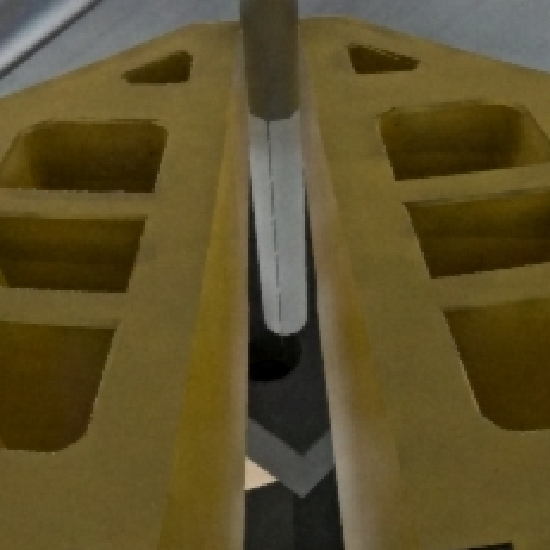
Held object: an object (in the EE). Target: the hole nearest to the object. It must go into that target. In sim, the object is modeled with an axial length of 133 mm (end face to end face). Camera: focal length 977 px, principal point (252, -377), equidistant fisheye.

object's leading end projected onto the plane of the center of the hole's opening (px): (286, 359)
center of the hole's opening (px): (264, 350)
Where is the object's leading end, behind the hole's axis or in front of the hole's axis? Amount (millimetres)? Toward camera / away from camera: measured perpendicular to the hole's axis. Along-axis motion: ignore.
1.7 mm in front
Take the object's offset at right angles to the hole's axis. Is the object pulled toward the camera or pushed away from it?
pulled
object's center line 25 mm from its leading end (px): (280, 224)
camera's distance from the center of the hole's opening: 15.1 cm
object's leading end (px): (285, 319)
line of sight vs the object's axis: 27°
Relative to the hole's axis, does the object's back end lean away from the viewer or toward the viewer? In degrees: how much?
0°
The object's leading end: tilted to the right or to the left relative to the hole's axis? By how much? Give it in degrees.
1° right
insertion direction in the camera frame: [0.04, 0.93, 0.37]
